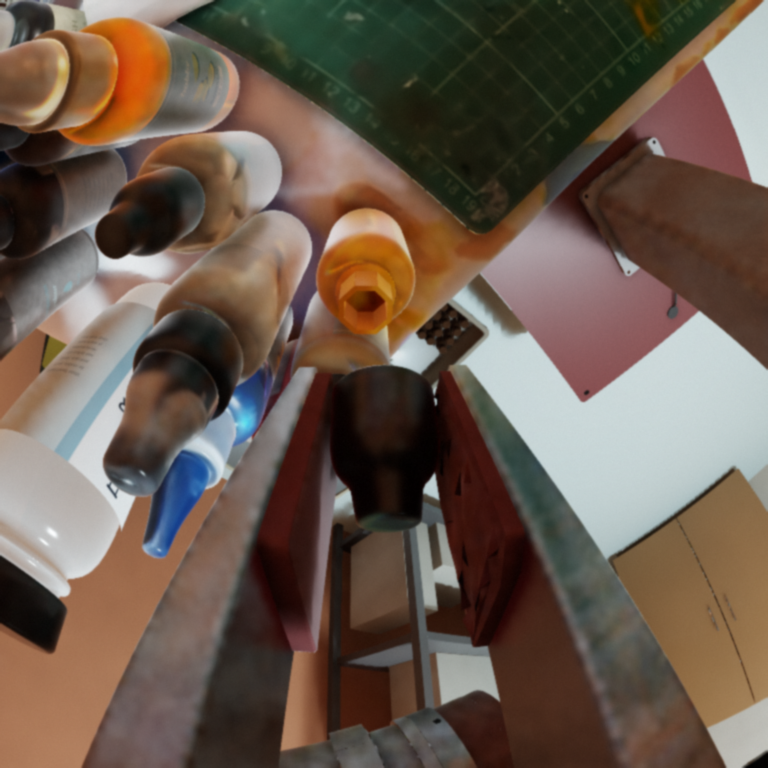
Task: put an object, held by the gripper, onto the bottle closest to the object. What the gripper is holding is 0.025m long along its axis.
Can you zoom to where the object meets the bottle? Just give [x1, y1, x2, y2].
[150, 180, 570, 600]
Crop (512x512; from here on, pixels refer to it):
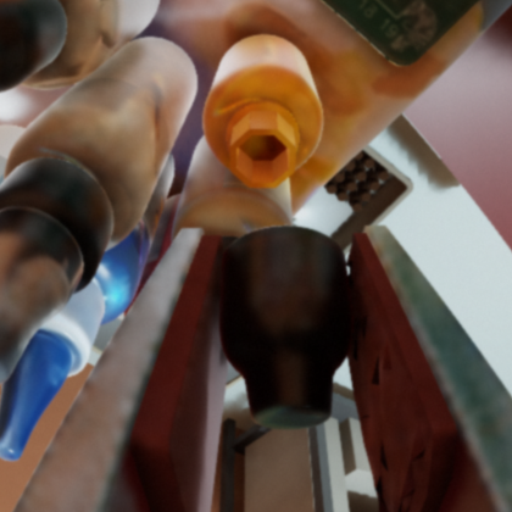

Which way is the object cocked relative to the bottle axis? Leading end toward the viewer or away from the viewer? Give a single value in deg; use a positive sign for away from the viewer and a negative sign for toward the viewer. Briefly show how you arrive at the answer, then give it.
Leading end at (283, 264)
20 mm back along its center line: (287, 386)
If it were straight, that would be at (289, 365)
The difference has a component of 25.2 px away from the viewer
At about 4.78 px/mm, that's 25.2 / 4.78 = 5.3 mm
Its back end leans asin(5.3 / 20) = 15° that way, so its leading end points toward the viewer
Answer: -15

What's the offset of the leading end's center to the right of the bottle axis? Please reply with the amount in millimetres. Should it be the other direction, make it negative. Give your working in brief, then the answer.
Leading end at (283, 264), bottle at (262, 159)
Gap along the axis ≈ 34.5 mm
Pushed straight on, it lands at (277, 165)
Its miss has a component of 15.0 px to the right
Scale that way ≈ 4.67 px/mm
Offset = 15.0 / 4.67 = 3.2 mm
Answer: 3.2

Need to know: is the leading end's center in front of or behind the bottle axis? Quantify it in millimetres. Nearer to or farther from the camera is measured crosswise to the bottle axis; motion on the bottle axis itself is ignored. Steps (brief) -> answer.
Leading end at (283, 264), bottle at (262, 159)
Gap along the axis ≈ 34.5 mm
Pushed straight on, it lands at (277, 165)
Its miss has a component of 5.9 px away from the viewer
Scale that way ≈ 4.17 px/mm
Offset = 5.9 / 4.17 = 1.4 mm
Answer: Behind, 1.4 mm

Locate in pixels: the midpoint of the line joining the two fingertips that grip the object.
(284, 294)

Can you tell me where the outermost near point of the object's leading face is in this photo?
(283, 223)

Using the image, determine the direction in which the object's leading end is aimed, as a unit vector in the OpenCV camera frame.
[-0.03, -0.79, 0.62]

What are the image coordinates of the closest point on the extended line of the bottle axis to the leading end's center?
(262, 258)

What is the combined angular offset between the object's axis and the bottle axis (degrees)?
15°
